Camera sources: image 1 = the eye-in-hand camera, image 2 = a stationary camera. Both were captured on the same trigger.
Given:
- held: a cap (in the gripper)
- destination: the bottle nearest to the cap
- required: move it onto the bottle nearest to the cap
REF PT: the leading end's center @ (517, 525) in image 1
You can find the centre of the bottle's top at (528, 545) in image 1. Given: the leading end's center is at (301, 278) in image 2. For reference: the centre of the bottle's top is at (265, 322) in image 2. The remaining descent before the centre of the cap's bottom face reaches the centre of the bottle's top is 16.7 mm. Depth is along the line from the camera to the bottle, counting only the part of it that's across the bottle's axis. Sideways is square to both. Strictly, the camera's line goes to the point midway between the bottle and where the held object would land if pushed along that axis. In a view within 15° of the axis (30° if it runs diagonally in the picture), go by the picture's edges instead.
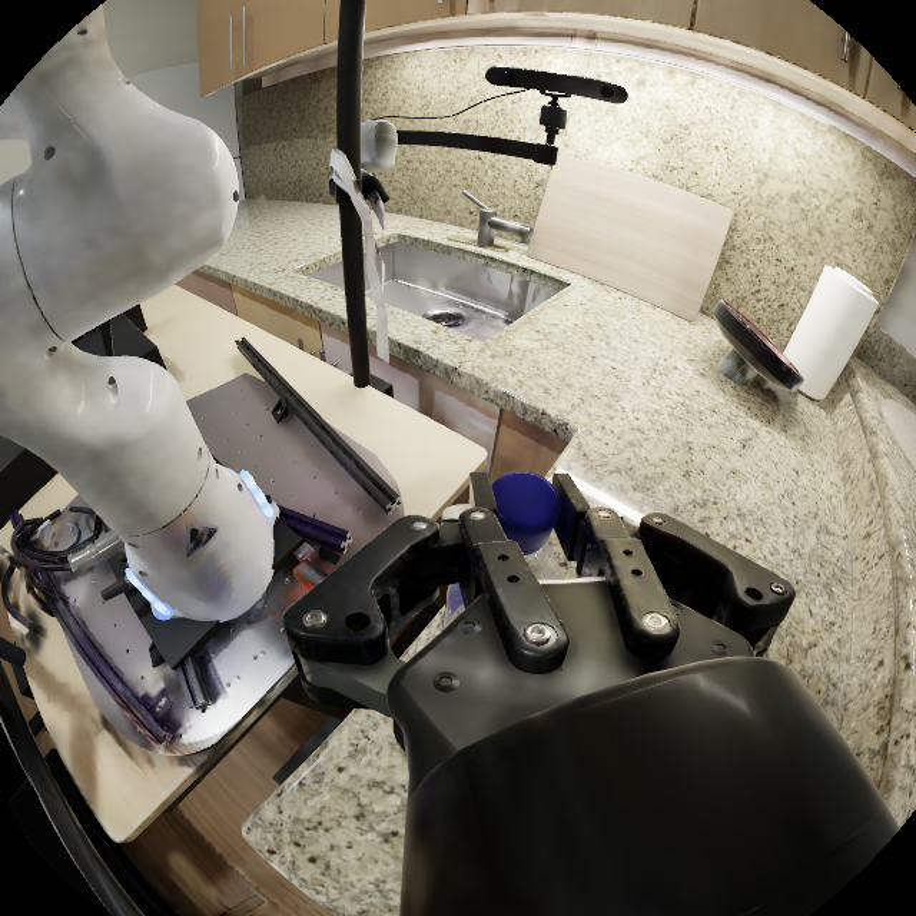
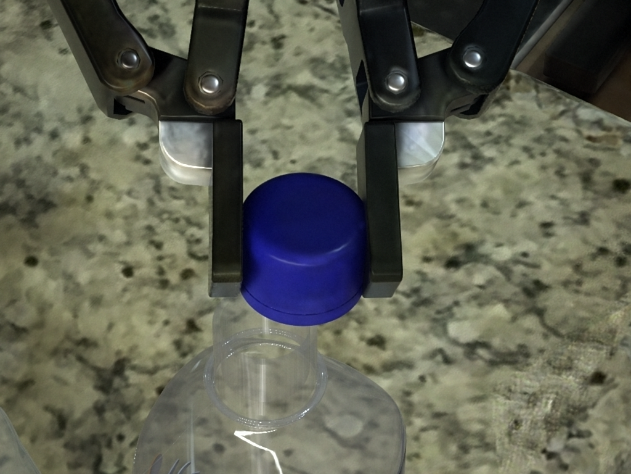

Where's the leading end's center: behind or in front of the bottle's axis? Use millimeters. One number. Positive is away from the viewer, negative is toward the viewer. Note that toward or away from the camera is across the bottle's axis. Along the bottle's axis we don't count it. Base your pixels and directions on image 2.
0.0

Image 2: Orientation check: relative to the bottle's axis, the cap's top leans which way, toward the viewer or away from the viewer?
away

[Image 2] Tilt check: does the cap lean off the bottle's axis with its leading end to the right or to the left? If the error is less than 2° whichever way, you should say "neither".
neither

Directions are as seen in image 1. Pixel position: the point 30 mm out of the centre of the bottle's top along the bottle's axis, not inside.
(542, 509)

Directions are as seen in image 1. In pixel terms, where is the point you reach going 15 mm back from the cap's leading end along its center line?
(522, 507)

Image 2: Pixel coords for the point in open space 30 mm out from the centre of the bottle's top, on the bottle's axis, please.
(265, 240)

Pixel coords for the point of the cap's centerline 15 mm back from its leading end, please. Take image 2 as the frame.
(303, 234)

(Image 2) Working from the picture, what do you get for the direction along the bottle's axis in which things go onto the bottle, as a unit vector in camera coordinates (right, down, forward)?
[-0.02, 0.66, 0.75]

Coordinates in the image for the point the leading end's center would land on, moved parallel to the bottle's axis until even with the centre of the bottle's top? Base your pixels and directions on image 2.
(300, 323)

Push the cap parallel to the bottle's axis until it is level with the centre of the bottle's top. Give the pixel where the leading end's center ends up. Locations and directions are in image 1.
(510, 544)
